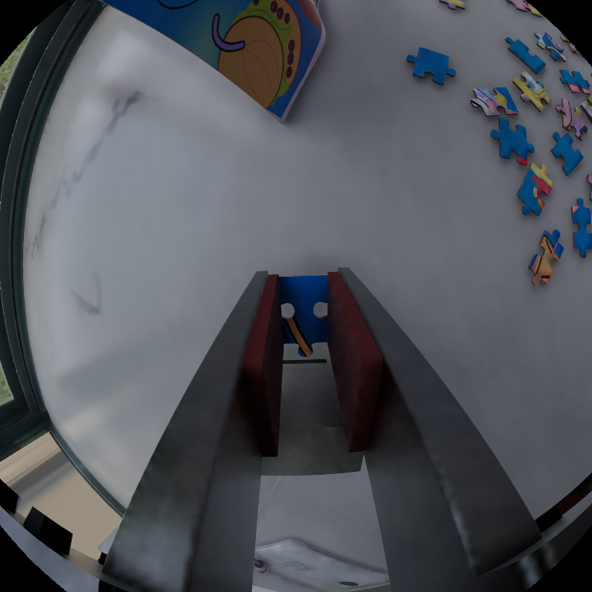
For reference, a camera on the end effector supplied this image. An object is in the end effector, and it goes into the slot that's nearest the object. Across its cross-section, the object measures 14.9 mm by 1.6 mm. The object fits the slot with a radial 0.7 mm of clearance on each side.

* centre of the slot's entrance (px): (304, 361)
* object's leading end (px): (305, 355)
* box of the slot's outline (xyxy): [281, 358, 327, 363]
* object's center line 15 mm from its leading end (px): (303, 309)
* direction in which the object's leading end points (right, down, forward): [0.05, 0.97, 0.22]
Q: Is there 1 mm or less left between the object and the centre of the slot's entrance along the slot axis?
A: no
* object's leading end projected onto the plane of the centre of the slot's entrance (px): (305, 376)
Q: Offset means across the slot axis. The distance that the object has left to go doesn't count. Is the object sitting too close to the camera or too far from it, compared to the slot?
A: Too close
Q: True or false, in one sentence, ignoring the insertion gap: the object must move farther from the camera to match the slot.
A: True, it must move farther from the camera.
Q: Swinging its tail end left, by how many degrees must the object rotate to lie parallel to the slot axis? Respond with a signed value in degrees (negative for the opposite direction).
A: -2
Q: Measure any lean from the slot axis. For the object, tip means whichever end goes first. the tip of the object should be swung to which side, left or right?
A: left
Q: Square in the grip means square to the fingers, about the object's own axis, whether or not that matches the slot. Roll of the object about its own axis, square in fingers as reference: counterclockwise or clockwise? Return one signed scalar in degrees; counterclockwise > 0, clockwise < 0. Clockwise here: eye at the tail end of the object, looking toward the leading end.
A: -2
